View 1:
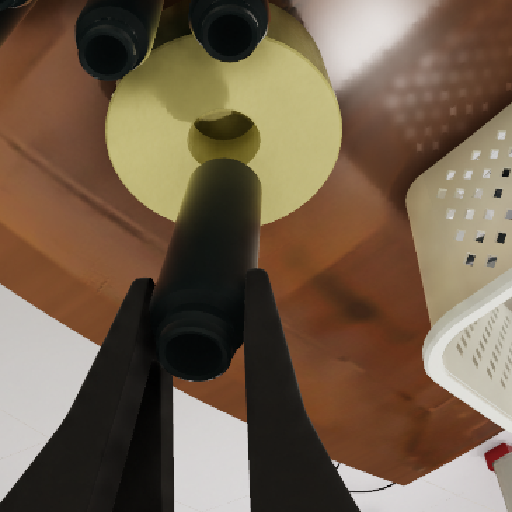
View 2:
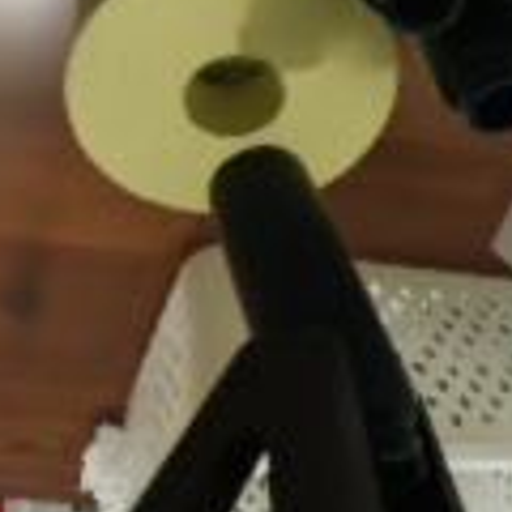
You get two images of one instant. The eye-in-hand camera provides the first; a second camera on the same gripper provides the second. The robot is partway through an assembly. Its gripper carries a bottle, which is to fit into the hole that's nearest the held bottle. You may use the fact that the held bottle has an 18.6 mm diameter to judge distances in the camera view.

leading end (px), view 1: (224, 190)
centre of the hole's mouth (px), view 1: (223, 141)
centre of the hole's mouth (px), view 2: (234, 97)
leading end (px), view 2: (258, 187)
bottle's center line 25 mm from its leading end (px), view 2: (294, 280)
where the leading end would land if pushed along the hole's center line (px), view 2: (243, 94)
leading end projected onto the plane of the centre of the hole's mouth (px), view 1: (224, 135)

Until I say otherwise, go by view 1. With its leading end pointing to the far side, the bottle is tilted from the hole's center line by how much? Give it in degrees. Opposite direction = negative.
10

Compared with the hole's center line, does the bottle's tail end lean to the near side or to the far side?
near side

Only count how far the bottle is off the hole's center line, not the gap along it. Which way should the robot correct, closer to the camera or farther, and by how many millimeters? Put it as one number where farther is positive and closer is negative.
+2.0 mm

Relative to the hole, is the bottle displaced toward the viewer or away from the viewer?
Toward the viewer

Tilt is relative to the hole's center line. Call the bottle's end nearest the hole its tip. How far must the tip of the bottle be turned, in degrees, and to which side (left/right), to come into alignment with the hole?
5 degrees, left
